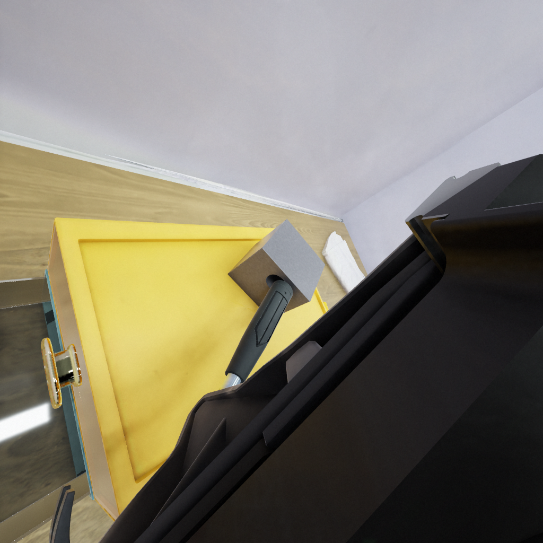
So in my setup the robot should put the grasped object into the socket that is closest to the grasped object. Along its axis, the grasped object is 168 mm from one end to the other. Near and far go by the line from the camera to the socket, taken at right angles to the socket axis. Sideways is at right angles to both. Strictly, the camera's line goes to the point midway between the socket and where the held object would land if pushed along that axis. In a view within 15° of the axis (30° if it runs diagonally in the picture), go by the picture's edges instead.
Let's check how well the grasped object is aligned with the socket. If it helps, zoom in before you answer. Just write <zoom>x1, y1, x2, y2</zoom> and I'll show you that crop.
<zoom>230, 250, 330, 350</zoom>
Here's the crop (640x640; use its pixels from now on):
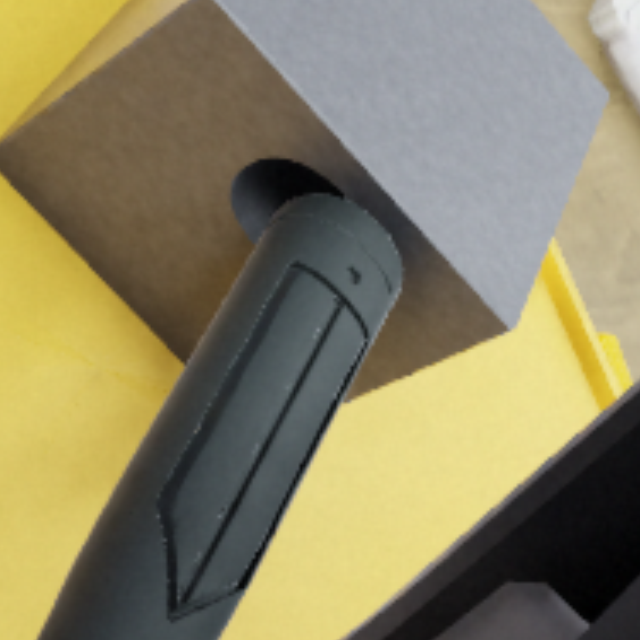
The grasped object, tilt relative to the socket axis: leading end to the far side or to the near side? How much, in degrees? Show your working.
If it were straight, the grasped object would be seen about 44° from end-on
It's seen about 43° from end-on
Its back end leans 44 - 43 = 1° to the near side, so its leading end points to the far side
=> Far side, 1°
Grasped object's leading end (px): [343, 242]
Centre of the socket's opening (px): [302, 225]
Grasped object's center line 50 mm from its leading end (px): [179, 535]
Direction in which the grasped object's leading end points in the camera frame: [0.37, -0.55, 0.75]
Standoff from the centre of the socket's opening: 0.8 mm
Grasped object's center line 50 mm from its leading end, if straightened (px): [175, 533]
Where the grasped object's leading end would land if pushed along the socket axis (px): [345, 238]
